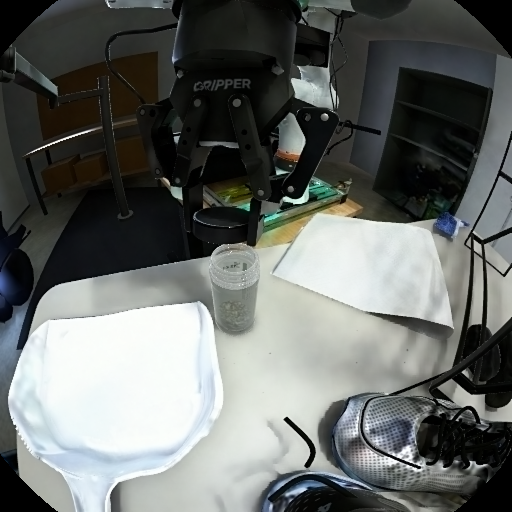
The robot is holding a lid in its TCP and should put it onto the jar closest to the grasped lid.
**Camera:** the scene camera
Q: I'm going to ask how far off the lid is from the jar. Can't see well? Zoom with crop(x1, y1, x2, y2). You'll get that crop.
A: crop(160, 180, 290, 310)
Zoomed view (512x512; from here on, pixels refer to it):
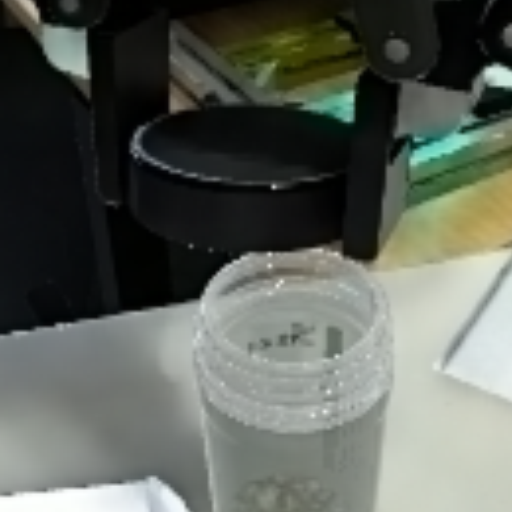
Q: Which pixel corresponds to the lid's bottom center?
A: (251, 199)
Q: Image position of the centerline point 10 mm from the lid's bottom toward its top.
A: (252, 153)
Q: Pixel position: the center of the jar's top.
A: (294, 302)
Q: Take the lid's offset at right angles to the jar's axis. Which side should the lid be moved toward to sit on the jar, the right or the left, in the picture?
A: right
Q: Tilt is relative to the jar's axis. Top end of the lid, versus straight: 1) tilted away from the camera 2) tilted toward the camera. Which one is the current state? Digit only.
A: 1
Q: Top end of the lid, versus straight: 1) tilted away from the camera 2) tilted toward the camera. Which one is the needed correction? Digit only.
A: 2
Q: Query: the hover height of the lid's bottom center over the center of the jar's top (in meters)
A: 0.028 m
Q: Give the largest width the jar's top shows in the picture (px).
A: 191 px
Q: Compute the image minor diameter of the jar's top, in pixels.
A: 126 px
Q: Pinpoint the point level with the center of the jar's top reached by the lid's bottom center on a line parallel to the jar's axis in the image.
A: (254, 303)
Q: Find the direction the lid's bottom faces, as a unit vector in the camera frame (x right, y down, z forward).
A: [-0.09, 0.87, 0.49]
